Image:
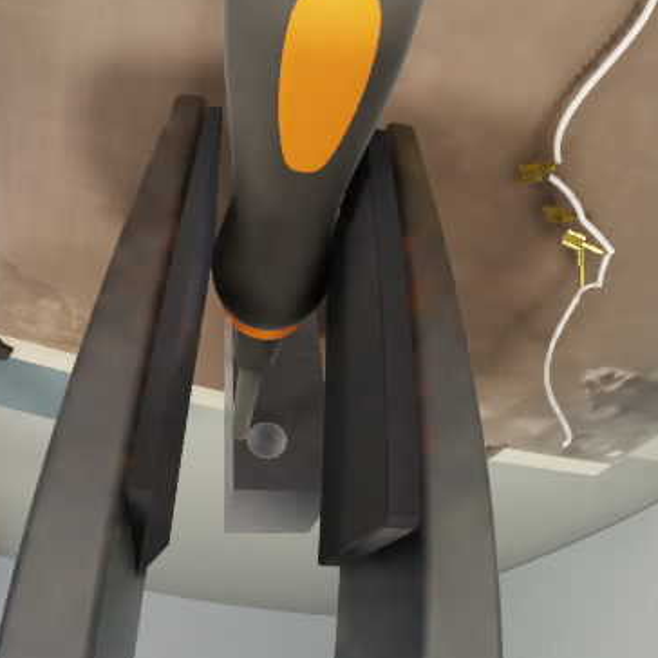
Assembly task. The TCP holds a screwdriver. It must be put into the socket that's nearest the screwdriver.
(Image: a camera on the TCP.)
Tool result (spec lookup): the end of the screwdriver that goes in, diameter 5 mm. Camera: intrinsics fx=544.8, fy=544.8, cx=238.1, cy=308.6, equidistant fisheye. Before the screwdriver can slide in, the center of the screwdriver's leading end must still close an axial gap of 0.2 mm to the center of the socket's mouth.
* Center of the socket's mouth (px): x=266, y=439
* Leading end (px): x=237, y=438
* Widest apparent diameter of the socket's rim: 37 px
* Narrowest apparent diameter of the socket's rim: 33 px
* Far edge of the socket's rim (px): x=270, y=424
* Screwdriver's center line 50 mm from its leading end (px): x=256, y=345
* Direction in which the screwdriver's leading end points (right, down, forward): [-0.08, 0.57, 0.82]
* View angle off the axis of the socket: 28°
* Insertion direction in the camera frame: [-0.09, 0.64, 0.76]
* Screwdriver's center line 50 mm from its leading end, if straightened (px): x=258, y=327
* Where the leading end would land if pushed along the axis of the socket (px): x=237, y=438
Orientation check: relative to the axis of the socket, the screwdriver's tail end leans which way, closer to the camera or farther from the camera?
Closer
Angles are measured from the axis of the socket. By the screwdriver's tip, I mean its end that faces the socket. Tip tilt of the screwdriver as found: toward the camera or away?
As found, the tip is tilted 5° away from the camera.
